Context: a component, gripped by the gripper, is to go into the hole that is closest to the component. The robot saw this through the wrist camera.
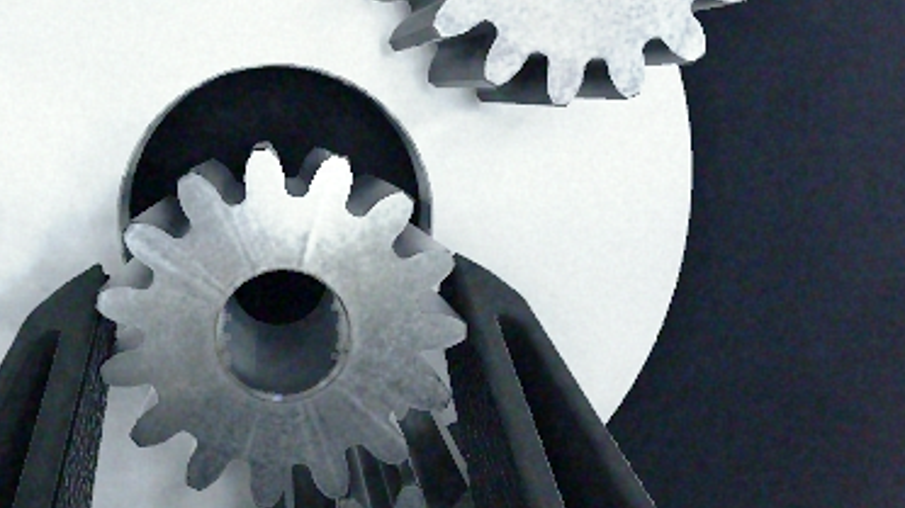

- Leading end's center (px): (279,278)
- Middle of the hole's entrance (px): (277,224)
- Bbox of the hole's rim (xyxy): [120, 64, 432, 368]
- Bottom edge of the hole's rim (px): (278,371)
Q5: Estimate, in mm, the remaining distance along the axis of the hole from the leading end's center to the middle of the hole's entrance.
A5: Unclear when looking along the axis: about 1 to 12 mm. A look from the side would help.
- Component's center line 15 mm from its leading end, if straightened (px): (281,313)
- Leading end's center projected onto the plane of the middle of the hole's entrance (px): (278,269)
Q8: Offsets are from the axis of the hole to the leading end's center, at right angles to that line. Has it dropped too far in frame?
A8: Yes
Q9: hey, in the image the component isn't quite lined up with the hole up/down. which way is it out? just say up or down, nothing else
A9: down
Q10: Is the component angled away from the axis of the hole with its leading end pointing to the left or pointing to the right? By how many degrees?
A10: 0.2° right
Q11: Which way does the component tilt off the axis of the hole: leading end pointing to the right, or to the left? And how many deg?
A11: 0.2° right
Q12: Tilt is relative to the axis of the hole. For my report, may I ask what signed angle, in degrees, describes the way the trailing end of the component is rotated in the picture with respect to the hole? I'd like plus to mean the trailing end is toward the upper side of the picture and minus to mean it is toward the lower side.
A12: +3.6°
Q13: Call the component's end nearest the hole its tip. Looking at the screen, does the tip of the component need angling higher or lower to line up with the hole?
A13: Higher
